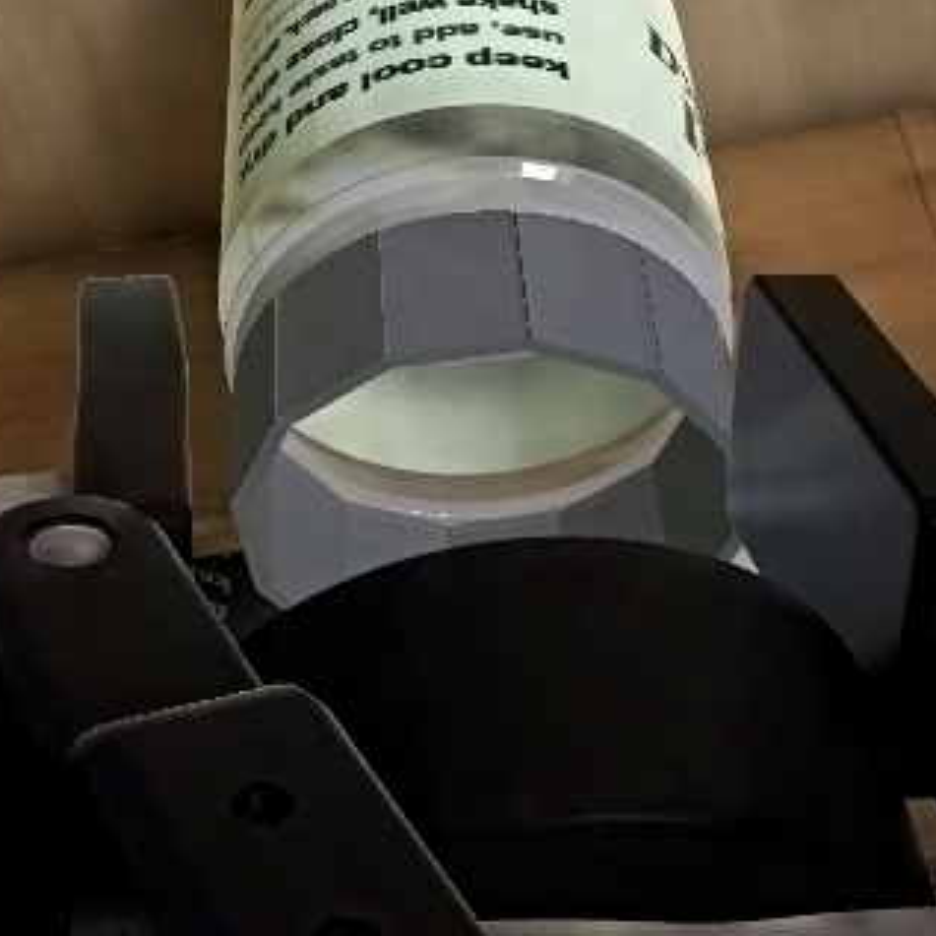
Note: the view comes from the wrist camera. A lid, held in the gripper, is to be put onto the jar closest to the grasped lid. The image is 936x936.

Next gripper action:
Tilt the lid's rear end 4 degrees left, pivoting on its leading end. Move the lid 13 mm away from the camera. Then slide it straight on.
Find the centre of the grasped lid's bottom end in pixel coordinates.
[510, 775]
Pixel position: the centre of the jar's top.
[493, 520]
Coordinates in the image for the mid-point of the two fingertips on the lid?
[449, 382]
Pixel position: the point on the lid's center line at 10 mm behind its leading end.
[535, 912]
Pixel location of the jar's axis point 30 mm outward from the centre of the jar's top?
[525, 855]
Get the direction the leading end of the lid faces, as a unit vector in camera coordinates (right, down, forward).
[-0.06, -0.58, 0.81]
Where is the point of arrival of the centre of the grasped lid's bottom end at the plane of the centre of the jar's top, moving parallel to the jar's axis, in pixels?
[477, 417]
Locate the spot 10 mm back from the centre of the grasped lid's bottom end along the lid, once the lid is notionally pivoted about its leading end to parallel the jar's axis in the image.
[523, 915]
